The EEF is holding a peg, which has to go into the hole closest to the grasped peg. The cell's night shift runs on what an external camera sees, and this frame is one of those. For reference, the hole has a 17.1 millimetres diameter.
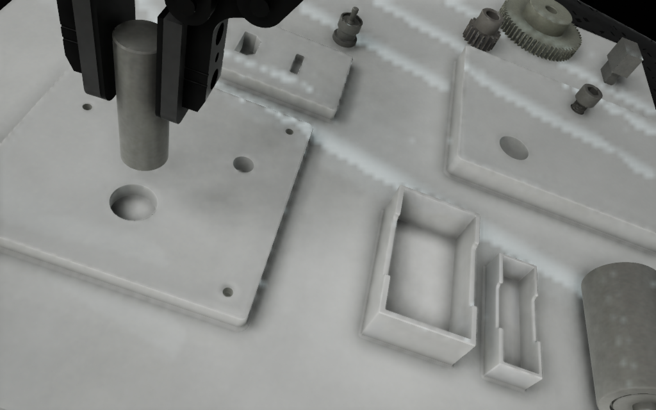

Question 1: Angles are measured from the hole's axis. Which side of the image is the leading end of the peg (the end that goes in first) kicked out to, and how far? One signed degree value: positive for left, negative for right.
-3°
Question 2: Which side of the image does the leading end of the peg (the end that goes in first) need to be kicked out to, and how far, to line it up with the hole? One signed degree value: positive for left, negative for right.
3°
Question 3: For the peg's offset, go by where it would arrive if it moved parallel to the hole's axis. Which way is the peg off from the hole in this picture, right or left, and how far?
Right, 2.9 mm
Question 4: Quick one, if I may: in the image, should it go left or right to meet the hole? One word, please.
left
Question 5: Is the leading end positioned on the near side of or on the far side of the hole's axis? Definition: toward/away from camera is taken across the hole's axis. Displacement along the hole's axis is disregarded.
Far side
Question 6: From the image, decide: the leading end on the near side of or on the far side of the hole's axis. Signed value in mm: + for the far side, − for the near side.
1.9
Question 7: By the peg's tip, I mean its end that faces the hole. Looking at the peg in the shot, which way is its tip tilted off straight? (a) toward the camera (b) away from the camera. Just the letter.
a
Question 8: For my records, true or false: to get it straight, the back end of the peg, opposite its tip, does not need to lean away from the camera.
True
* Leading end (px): (144,154)
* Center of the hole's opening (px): (133,201)
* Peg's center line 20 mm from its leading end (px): (143,112)
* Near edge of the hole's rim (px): (132,220)
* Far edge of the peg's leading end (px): (145,138)
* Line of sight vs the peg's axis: 43 degrees
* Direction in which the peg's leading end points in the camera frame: [-0.23, 0.62, 0.75]
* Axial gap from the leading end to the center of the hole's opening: 25.5 mm
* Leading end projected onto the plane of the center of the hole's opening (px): (142,198)
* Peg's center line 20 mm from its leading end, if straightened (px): (147,114)
